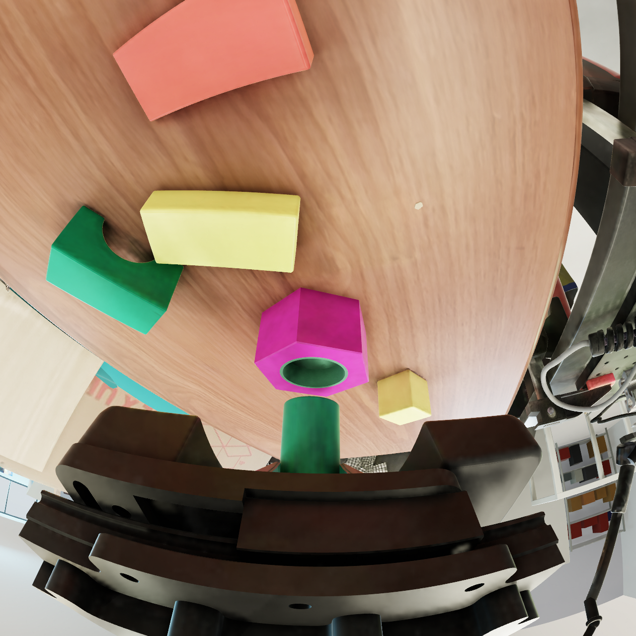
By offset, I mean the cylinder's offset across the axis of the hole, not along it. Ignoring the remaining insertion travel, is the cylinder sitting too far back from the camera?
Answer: Yes.
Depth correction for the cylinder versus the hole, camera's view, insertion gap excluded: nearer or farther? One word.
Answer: nearer
